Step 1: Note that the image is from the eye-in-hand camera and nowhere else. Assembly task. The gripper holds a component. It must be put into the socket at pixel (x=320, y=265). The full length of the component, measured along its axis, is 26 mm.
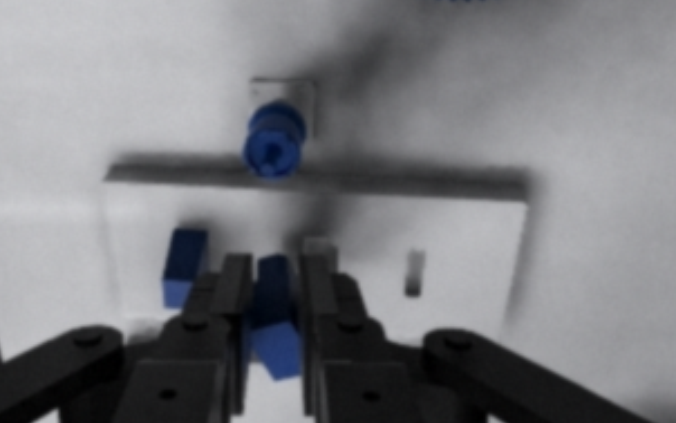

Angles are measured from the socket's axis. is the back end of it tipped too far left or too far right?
right

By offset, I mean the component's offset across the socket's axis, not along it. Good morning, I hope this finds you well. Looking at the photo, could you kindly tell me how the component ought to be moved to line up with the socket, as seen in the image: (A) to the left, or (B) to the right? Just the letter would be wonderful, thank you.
B

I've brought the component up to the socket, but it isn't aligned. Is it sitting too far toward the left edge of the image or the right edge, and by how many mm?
The left edge, 10.5 mm

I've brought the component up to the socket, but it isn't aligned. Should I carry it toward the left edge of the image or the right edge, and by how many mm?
The right edge, 10.5 mm

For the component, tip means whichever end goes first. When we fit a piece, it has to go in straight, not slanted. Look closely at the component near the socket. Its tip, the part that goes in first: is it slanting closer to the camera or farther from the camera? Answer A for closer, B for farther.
A
